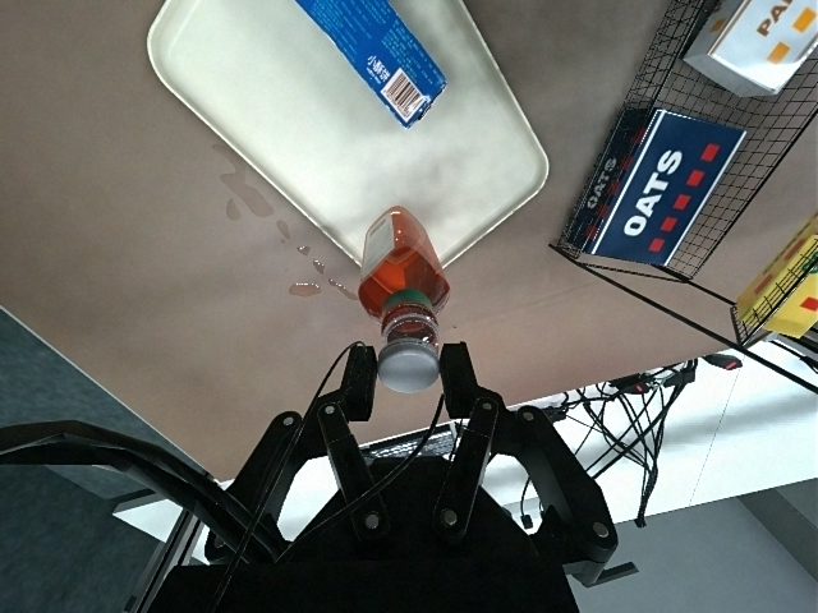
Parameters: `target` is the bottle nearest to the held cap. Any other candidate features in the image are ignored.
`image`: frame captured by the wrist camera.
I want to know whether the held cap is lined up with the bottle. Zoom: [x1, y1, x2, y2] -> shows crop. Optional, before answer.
[340, 260, 470, 390]
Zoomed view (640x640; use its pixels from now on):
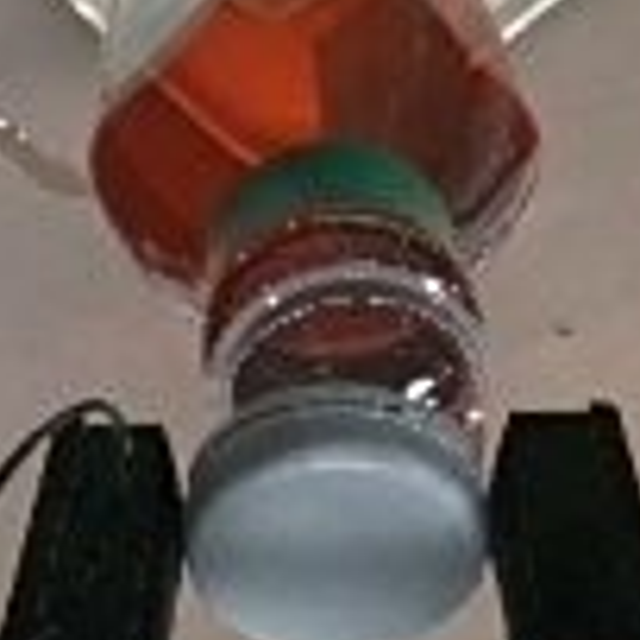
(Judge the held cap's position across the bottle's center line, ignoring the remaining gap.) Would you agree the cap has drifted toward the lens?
No
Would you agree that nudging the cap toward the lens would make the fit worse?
No
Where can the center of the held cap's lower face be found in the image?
[336, 495]
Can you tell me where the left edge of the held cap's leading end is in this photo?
[187, 507]
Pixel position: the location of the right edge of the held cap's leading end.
[485, 484]
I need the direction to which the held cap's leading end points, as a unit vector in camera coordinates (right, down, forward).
[-0.01, -0.58, 0.81]
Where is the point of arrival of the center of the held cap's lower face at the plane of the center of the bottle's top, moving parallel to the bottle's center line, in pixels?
[332, 465]
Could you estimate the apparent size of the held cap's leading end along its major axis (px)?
299
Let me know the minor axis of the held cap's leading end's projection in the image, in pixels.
214
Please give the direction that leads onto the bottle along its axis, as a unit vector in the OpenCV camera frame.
[-0.08, -0.52, 0.85]
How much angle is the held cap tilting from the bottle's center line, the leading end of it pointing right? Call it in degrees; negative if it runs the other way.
+4
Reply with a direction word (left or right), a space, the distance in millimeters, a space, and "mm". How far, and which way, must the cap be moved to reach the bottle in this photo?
right 3.7 mm
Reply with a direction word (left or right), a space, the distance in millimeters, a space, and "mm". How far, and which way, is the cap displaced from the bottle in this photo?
left 3.7 mm
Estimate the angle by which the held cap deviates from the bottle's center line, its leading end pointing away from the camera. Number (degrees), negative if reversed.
-3
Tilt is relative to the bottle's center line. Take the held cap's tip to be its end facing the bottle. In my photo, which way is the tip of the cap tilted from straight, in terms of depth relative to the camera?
Toward the camera
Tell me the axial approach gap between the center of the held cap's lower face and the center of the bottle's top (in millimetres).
6.0
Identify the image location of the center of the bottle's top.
[358, 452]
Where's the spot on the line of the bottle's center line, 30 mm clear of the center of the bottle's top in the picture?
[381, 617]
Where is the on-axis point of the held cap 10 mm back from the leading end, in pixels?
[337, 553]
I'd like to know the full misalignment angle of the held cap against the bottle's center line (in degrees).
5
